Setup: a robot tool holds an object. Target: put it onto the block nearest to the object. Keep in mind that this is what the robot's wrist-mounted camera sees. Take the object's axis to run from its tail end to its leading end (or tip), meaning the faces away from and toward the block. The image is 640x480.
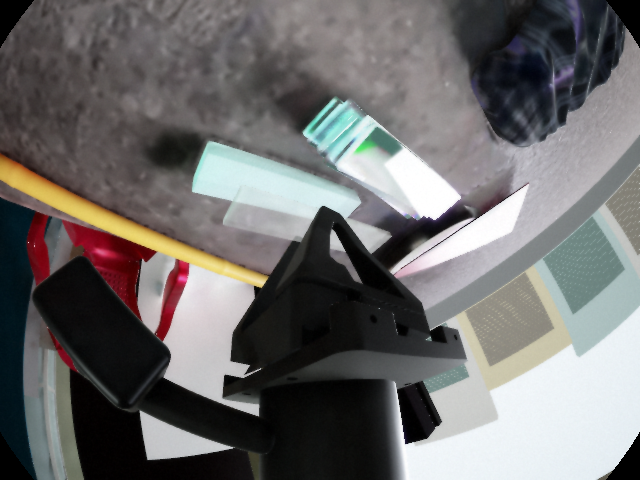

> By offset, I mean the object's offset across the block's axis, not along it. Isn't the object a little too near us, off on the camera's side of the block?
No

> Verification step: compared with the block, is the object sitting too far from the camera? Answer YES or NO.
YES

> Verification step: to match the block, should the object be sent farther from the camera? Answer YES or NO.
NO

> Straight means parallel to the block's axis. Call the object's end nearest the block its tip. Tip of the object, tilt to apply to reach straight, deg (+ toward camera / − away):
2°

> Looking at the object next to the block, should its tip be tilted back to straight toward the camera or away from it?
Its tip should be tilted back toward the camera.

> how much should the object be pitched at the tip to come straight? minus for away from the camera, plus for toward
+2°

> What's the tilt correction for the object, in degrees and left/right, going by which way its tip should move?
2° left

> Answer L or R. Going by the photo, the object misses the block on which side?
R
